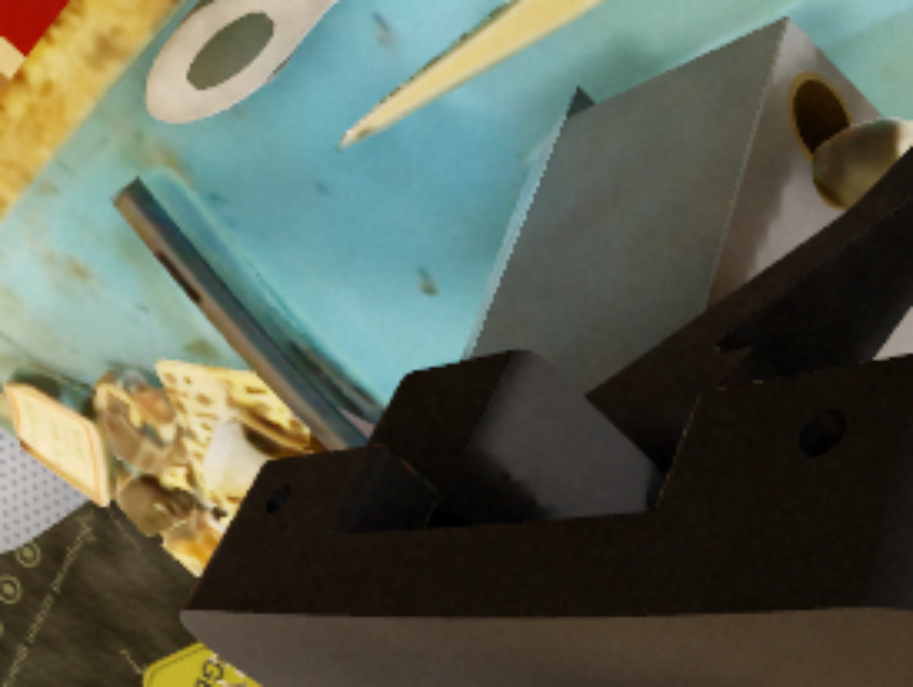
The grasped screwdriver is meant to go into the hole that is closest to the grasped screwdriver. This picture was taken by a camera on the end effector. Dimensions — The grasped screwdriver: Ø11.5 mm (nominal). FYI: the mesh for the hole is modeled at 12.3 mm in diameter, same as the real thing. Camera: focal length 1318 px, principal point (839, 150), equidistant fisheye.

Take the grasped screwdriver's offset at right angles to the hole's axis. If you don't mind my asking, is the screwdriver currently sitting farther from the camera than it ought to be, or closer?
closer
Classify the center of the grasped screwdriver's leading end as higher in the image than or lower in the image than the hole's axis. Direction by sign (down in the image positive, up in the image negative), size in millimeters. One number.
7.1
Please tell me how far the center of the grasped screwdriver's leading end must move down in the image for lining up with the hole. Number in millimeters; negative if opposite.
-7.1
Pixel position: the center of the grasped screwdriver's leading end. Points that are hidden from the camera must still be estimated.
(832, 176)
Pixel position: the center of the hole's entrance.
(823, 123)
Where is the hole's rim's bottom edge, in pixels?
(839, 166)
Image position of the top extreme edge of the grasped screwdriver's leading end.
(821, 141)
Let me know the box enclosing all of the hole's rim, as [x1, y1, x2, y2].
[793, 80, 851, 167]
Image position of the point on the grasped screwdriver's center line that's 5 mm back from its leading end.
(863, 168)
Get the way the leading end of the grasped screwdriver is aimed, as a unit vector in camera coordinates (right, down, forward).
[-0.80, 0.22, 0.56]
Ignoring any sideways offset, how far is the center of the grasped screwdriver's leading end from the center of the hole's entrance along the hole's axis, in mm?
0.7 mm
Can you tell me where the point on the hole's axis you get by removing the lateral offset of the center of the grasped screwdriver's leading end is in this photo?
(827, 121)
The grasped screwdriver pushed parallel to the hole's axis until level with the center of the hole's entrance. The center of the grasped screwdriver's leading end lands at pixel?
(828, 178)
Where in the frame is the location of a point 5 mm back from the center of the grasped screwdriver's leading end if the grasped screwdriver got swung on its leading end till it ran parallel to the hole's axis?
(862, 165)
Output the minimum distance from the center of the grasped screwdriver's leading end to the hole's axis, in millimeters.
7.9
